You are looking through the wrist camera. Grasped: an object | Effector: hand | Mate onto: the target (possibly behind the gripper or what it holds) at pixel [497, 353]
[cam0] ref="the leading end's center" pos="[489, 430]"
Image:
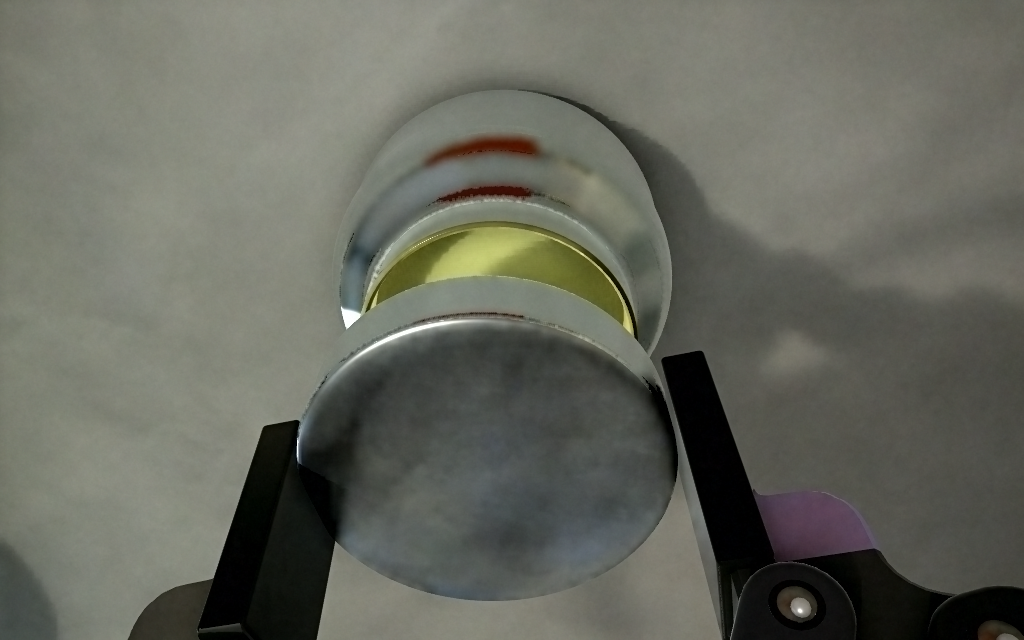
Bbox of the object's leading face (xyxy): [313, 273, 666, 551]
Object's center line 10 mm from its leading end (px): [487, 468]
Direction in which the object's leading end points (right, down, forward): [0.01, -0.51, 0.86]
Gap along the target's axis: 20.9 mm
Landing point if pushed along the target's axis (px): [494, 366]

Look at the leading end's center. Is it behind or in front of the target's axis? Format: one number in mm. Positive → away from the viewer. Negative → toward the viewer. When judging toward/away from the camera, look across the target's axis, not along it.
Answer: 3.2

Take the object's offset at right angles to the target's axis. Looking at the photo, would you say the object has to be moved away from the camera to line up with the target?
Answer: No

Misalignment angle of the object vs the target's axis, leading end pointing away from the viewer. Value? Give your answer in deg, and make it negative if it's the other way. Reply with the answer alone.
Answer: -1.1
